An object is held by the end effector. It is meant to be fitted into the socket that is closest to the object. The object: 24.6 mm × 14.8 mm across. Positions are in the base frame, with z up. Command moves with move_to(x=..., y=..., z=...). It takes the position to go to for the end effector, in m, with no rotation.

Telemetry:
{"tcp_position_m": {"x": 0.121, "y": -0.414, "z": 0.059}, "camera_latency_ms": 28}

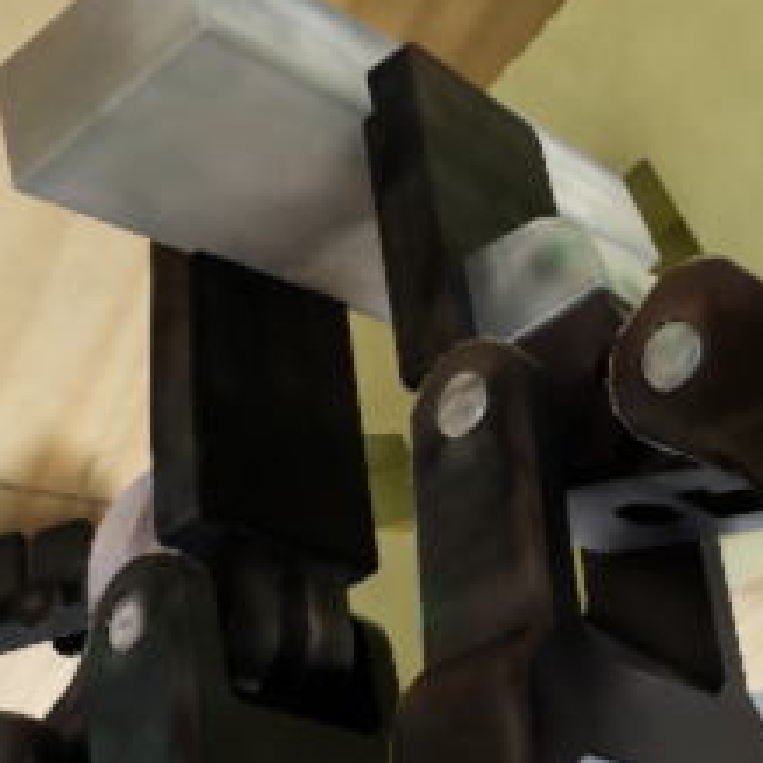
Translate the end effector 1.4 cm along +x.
move_to(x=0.135, y=-0.414, z=0.059)

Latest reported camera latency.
28 ms
